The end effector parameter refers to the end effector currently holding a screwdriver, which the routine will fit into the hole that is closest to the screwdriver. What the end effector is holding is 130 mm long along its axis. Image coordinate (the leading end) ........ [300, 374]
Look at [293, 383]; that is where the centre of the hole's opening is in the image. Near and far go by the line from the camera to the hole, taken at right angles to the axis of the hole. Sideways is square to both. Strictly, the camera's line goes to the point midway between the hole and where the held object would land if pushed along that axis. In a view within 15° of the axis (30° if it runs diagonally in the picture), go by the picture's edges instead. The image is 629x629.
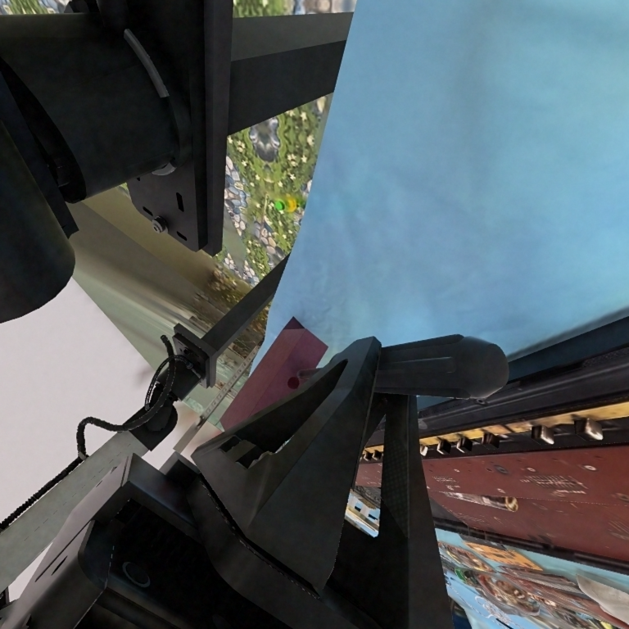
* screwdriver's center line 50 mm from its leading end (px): [340, 372]
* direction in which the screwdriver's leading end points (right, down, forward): [-0.47, 0.21, 0.85]
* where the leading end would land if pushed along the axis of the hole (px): [299, 374]
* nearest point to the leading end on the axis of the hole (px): [294, 383]
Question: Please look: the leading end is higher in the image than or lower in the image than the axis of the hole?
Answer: higher
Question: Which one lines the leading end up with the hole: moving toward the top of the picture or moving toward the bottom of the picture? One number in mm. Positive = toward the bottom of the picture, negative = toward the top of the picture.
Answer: 6.7
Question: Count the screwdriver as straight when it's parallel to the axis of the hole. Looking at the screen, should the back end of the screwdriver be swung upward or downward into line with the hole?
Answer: downward
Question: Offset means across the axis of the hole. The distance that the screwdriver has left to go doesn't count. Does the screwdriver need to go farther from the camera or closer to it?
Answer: Closer to the camera, by 1.8 mm.
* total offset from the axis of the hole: 6.9 mm
